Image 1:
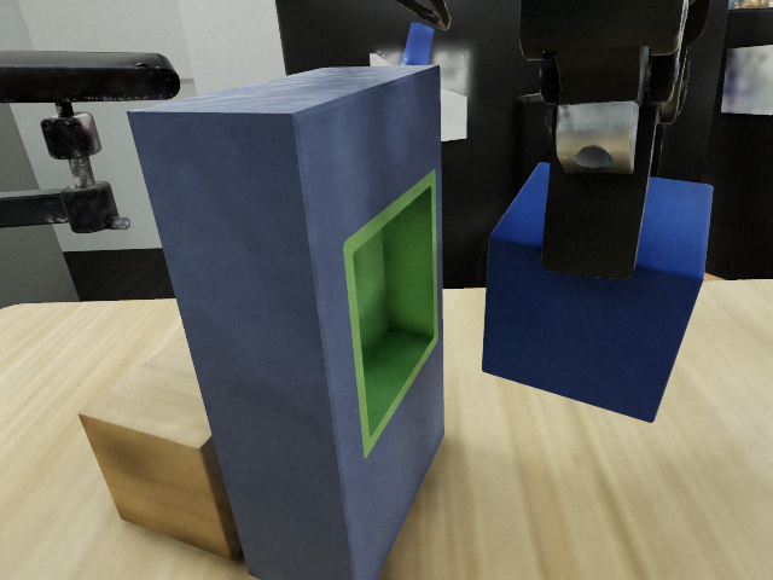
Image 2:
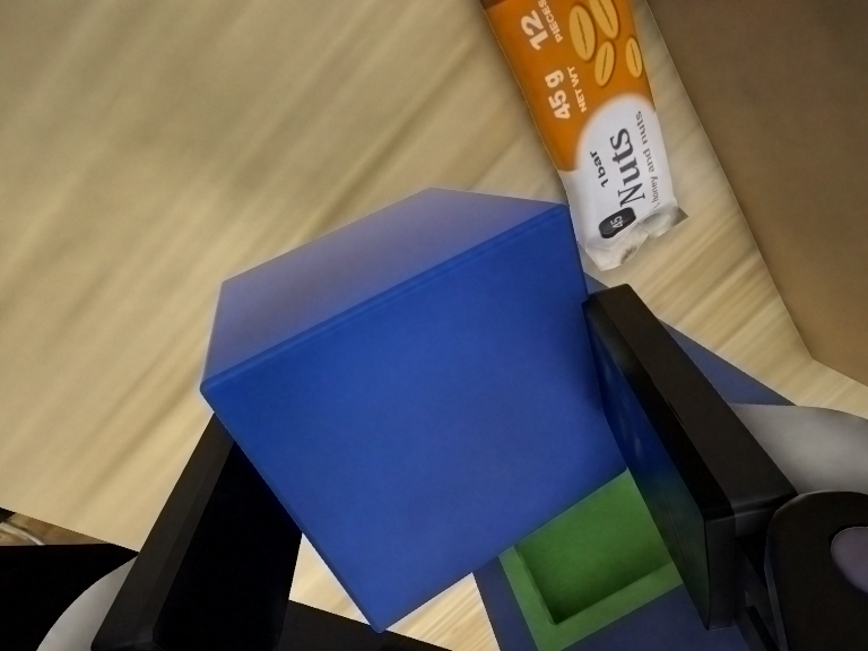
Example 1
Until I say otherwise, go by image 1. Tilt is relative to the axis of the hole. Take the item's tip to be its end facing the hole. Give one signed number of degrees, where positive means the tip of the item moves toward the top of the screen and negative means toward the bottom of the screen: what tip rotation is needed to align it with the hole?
-6

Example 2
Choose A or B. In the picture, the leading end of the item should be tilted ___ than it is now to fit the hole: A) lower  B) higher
A

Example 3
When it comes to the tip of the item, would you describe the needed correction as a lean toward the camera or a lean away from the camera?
Toward

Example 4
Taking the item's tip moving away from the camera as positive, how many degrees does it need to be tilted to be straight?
-2°

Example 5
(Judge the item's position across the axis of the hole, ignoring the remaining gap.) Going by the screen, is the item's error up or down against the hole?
The error is up on the screen.

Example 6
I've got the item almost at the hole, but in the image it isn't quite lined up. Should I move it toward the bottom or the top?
bottom

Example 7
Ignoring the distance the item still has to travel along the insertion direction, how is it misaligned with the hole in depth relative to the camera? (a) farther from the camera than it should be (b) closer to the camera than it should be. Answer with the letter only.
a
